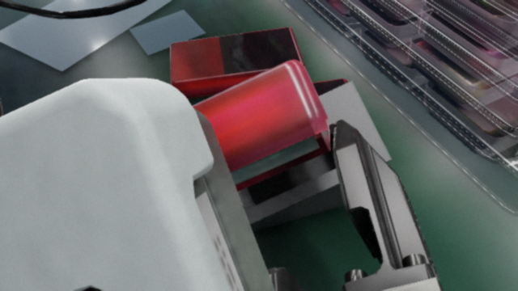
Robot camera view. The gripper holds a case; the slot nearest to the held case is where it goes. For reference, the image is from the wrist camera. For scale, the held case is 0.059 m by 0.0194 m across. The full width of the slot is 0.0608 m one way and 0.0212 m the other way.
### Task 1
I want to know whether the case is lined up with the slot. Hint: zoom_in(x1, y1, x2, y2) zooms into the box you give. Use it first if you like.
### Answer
zoom_in(160, 31, 420, 291)
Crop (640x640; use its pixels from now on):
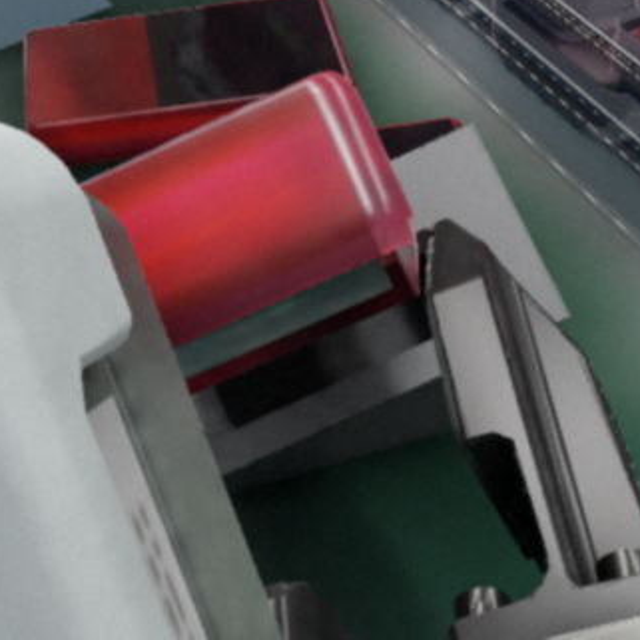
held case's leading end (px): (270, 309)
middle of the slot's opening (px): (320, 333)
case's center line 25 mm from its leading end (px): (251, 304)
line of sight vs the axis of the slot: 4.2°
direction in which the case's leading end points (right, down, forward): [0.17, 0.06, 0.98]
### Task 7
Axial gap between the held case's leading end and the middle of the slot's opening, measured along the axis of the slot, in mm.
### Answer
Hard to tell when looking along the axis: probably 0 to 11 mm. A look from the side would settle it.
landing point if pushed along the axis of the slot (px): (272, 310)
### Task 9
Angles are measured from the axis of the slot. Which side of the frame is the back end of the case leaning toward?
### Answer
Left
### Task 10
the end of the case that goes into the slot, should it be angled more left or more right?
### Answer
left
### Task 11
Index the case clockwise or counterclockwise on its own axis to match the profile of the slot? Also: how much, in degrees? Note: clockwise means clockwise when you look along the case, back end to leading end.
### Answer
1.4° counterclockwise
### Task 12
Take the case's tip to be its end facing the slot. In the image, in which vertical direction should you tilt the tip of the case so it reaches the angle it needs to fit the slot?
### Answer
Down
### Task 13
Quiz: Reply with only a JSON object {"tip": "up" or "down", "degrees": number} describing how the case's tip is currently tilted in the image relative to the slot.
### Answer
{"tip": "up", "degrees": 2.1}
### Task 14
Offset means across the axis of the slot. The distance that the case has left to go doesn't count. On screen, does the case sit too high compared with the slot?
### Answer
Yes
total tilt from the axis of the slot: 3.0°
